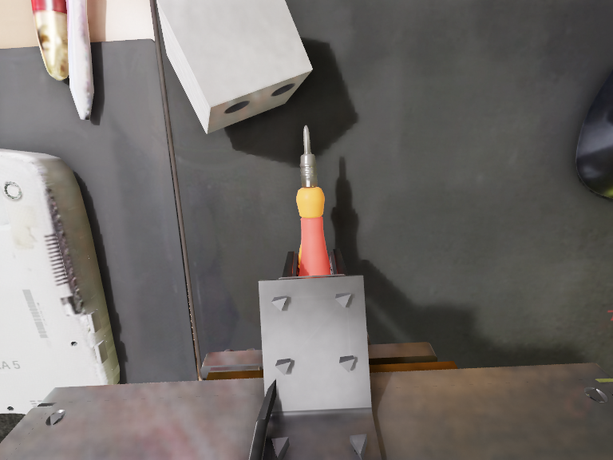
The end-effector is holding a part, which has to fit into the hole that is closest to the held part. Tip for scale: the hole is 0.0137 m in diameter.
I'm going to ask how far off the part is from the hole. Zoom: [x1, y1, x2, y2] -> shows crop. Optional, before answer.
[220, 50, 360, 190]
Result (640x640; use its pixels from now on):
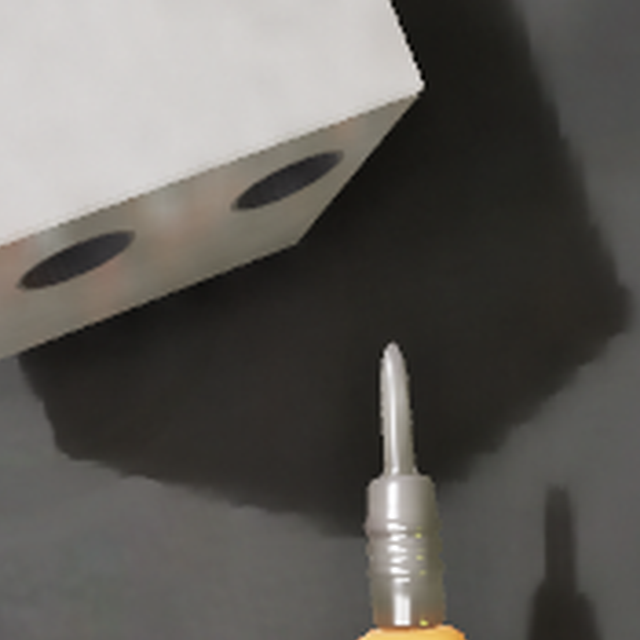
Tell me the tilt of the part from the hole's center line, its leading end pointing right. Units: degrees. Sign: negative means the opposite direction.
20
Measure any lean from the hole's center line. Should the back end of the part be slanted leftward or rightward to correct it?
It should be slanted rightward.
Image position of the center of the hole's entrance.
(287, 181)
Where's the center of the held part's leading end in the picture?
(392, 343)
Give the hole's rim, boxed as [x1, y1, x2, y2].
[235, 152, 339, 209]
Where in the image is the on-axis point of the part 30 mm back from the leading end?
(407, 589)
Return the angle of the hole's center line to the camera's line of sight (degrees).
78°
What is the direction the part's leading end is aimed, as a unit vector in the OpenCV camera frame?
[-0.07, -0.98, -0.21]
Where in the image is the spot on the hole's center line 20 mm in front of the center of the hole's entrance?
(356, 341)
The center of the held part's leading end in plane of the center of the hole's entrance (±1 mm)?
no
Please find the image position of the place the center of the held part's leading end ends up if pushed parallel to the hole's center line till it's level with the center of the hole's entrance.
(316, 167)
